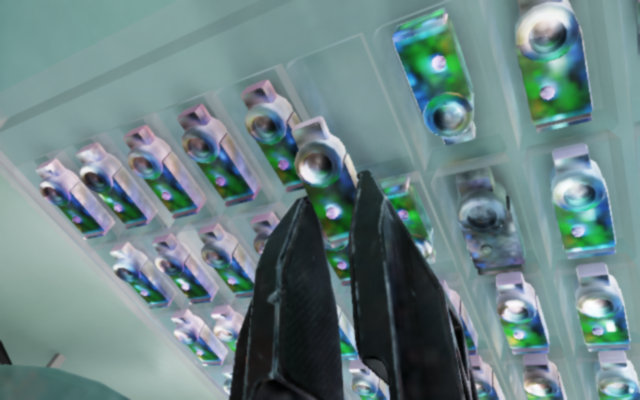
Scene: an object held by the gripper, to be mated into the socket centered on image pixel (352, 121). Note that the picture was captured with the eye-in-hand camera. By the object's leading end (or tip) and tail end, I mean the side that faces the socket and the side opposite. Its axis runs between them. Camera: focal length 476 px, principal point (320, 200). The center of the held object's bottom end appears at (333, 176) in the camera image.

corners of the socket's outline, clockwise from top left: (282, 65), (360, 35), (417, 174), (346, 189)
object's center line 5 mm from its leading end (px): (330, 183)
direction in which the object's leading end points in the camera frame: [0.17, -0.42, 0.89]
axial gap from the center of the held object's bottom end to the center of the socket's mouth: 8.9 mm
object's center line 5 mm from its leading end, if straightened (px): (328, 187)
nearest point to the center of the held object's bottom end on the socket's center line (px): (345, 139)
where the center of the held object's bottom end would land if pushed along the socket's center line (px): (340, 157)
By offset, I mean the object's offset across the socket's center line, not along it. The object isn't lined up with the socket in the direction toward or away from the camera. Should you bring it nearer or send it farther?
Nearer
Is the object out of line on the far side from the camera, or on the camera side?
On the far side from the camera, 12.2 mm.
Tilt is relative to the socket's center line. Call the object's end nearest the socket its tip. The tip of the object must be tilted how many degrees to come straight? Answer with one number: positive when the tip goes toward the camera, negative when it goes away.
+15°
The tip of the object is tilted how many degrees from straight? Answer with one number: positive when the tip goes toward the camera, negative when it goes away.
-15°
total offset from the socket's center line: 12.2 mm
